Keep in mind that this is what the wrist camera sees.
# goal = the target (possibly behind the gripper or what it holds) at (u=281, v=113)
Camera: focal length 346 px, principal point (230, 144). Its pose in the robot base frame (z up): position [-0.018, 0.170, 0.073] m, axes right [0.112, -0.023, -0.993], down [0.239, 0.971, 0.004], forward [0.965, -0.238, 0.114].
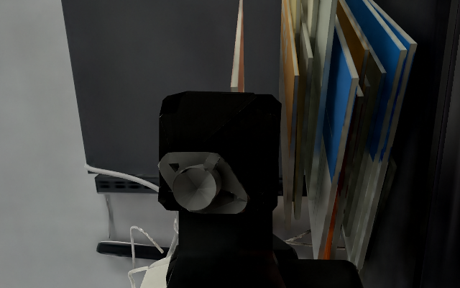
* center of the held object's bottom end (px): (243, 128)
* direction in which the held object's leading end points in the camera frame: [1.00, -0.01, -0.05]
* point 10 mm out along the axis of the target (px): (271, 113)
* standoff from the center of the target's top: 34.1 mm
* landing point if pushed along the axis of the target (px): (283, 128)
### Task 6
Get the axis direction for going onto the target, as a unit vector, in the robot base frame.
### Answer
[0.00, 0.00, -1.00]
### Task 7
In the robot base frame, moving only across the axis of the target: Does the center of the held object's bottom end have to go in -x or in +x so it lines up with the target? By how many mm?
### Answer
Unclear from this view: somewhere between 15.0 mm +x and 28.0 mm +x. A closer look or another angle would help.
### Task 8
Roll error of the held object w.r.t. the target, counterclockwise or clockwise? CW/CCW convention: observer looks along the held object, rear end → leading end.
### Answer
counterclockwise
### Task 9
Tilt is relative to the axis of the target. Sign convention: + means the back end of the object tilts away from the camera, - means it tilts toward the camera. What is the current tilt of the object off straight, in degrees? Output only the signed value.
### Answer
-4
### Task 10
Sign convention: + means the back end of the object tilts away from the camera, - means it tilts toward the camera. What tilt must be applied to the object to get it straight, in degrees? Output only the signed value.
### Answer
+4
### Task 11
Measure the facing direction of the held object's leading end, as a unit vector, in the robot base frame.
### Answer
[0.06, -0.02, -1.00]
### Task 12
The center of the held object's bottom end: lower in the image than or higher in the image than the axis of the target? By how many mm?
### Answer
lower, 13.2 mm
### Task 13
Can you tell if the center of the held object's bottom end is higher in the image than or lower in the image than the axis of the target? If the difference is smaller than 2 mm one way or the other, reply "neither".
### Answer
lower
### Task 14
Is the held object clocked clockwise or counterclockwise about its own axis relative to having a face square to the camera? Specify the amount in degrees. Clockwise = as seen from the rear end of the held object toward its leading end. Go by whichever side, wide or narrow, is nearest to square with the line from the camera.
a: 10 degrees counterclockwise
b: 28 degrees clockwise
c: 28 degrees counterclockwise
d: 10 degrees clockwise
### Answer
b
